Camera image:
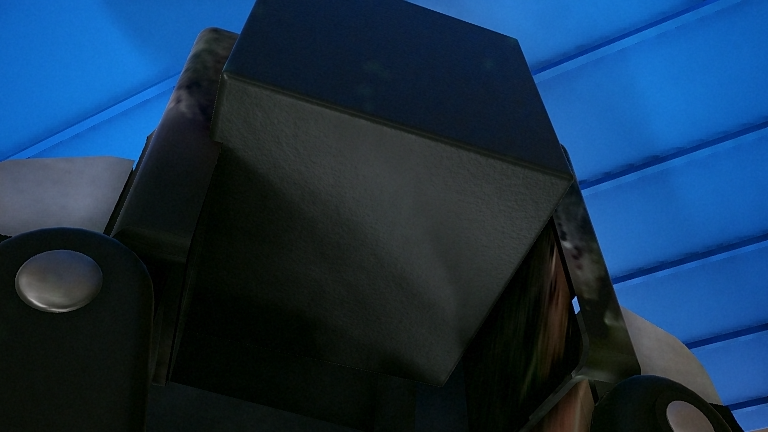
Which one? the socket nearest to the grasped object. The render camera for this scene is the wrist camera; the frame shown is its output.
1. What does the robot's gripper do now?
Turn the grasped object 3° clockwise, as seen from its back end. Then slide it straight in.
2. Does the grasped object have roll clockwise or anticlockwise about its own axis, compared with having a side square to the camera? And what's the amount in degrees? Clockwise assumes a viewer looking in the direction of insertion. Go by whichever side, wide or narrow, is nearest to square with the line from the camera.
9° anticlockwise
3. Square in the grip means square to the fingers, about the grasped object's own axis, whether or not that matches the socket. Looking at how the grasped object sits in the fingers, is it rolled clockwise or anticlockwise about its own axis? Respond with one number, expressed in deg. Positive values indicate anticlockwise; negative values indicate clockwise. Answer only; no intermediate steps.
-1
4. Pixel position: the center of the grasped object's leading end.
(323, 265)
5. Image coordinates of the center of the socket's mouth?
(304, 308)
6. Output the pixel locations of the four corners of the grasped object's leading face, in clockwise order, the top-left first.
(228, 167), (429, 222), (443, 389), (170, 329)
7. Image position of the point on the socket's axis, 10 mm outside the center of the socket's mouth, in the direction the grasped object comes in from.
(321, 263)
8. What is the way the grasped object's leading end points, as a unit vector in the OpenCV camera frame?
[-0.32, 0.75, 0.58]
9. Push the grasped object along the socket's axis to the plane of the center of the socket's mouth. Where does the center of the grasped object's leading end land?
(306, 309)
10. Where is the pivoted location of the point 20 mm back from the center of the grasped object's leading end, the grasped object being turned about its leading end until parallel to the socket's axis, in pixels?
(365, 156)
